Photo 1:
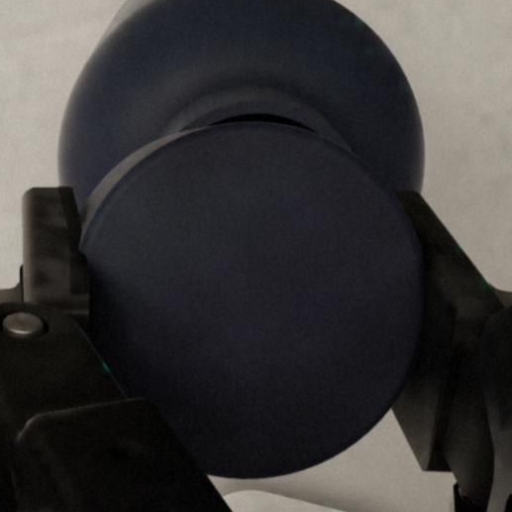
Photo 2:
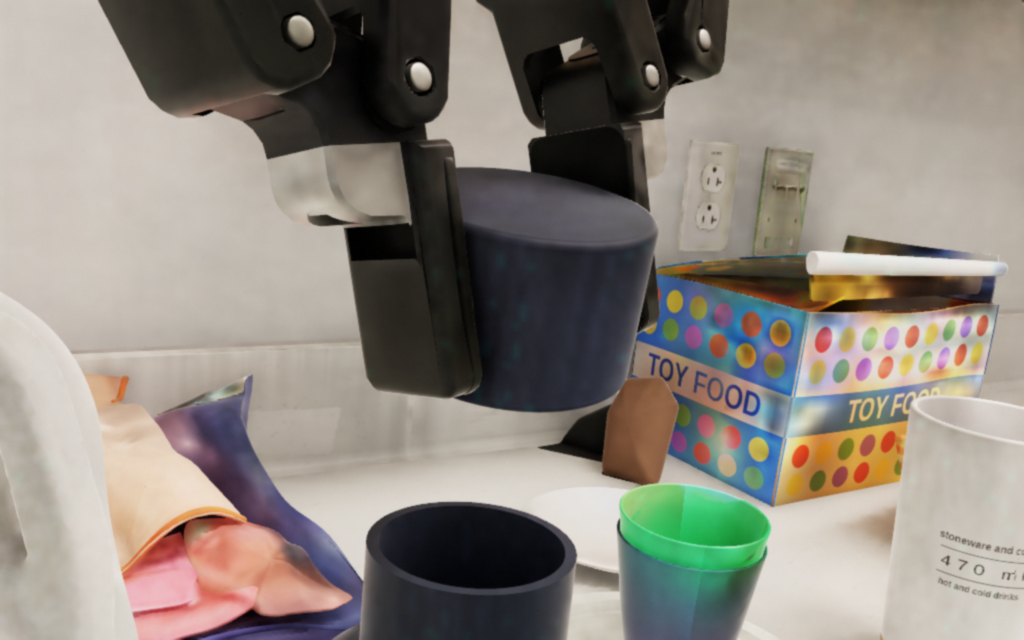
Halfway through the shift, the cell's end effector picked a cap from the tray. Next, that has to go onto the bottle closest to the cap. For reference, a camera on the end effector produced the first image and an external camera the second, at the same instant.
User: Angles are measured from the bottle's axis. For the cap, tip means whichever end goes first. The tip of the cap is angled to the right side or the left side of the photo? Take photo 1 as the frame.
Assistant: It is angled to the left side.
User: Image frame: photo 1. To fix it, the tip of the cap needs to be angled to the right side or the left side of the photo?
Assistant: It needs to be angled to the right side.
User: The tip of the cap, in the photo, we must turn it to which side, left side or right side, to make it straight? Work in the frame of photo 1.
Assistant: right
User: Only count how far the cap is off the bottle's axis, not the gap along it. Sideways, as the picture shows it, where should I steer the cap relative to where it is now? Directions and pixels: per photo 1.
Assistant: Further right
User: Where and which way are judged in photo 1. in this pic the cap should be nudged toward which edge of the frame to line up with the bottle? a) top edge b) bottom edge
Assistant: a
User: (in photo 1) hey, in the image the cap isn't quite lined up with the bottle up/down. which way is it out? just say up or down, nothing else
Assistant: down
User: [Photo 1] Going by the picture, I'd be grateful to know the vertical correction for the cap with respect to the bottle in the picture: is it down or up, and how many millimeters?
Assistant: Up, 2.9 mm
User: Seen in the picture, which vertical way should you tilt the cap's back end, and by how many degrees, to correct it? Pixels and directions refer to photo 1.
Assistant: Down, 10°
